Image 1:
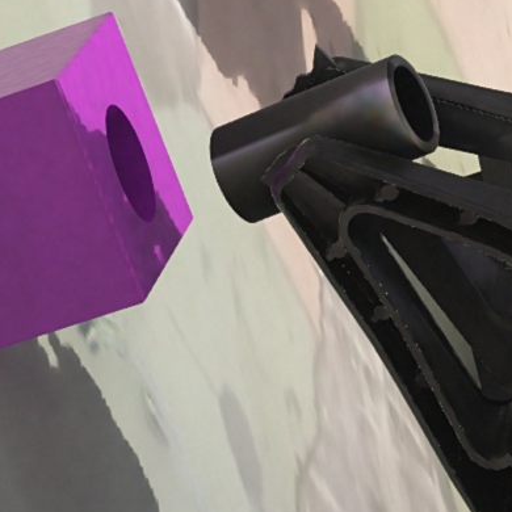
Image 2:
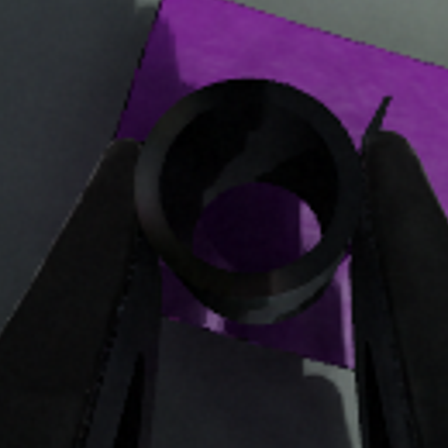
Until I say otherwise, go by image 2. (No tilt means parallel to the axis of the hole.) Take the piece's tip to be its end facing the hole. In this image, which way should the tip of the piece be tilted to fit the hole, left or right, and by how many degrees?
Left, 6 degrees
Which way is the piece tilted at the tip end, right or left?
Right
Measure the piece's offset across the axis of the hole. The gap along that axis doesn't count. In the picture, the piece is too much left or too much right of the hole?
Too much left
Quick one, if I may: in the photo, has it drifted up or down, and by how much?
Down, 6.1 mm
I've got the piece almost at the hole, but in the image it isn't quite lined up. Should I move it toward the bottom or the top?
top
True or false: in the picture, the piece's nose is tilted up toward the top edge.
False
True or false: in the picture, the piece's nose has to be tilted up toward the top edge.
True
